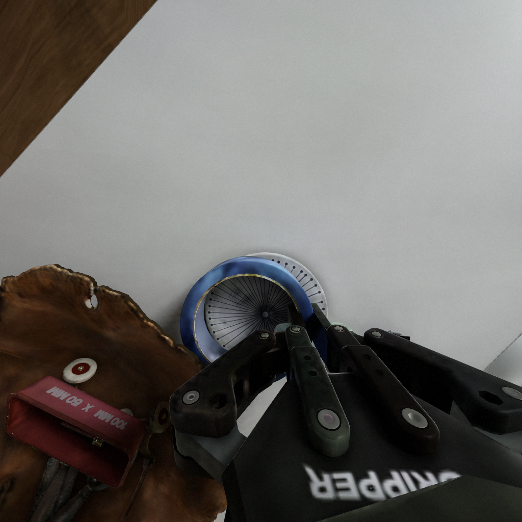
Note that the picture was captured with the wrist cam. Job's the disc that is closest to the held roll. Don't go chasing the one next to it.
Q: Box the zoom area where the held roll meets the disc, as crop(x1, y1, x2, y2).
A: crop(120, 220, 390, 490)
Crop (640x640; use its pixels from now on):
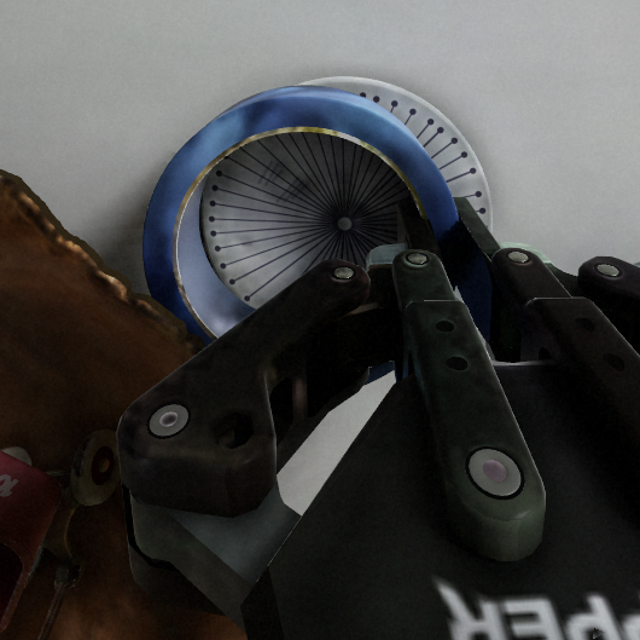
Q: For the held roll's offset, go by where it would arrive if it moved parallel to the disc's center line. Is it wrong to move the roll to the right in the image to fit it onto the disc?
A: No
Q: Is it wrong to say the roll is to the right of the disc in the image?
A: Yes
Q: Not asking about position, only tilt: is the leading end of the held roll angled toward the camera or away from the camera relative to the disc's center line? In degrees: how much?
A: away, 1 degree
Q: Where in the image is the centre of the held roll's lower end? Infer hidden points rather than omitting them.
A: [306, 221]
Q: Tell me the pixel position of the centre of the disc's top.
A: [343, 224]
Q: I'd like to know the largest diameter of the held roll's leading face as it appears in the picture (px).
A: 275 px
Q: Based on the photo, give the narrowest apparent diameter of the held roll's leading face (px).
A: 260 px
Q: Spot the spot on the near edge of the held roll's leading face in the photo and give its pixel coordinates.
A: [335, 87]
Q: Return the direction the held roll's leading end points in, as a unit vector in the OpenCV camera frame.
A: [-0.01, -0.15, 0.99]
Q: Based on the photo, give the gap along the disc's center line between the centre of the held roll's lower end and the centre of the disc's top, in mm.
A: 5 mm
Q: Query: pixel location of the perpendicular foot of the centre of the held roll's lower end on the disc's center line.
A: [343, 230]
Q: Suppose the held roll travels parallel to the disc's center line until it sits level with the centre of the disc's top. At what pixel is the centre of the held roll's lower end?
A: [307, 216]
